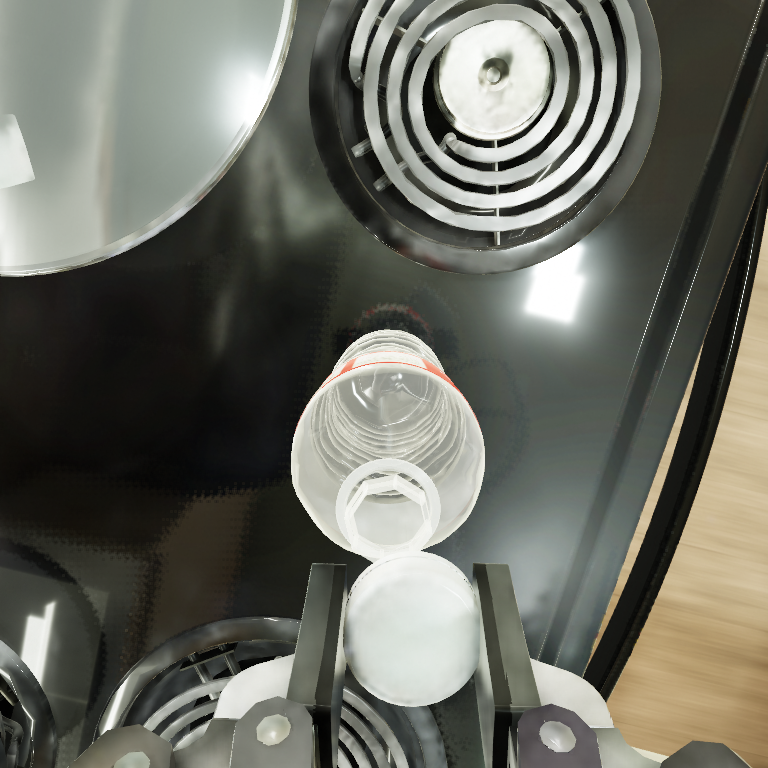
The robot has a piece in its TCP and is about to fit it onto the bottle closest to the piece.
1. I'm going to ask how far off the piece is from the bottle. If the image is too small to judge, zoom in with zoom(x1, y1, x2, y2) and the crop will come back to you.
zoom(290, 390, 580, 680)
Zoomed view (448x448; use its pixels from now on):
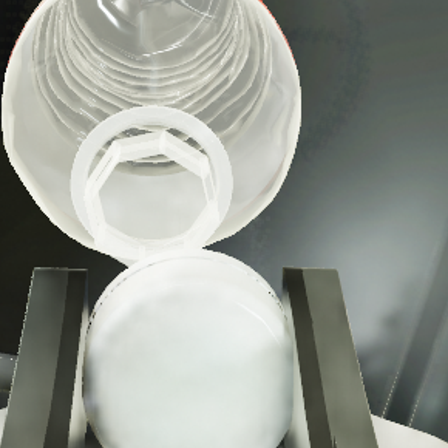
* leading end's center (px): [187, 347]
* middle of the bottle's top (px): [152, 210]
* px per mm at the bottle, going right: 6.0
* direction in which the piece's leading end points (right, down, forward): [0.04, -0.05, 1.00]
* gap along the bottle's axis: 32 mm
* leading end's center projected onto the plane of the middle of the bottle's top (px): [183, 243]
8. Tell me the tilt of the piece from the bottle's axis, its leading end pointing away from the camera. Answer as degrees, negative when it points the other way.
8.2
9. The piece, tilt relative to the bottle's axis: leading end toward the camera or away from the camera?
away
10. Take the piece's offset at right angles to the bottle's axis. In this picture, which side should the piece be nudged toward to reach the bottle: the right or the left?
It should be nudged toward the left.
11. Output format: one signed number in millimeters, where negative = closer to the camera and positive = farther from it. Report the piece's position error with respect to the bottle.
6
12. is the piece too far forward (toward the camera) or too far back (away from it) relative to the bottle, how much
too far back, 6 mm
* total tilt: 8.3°
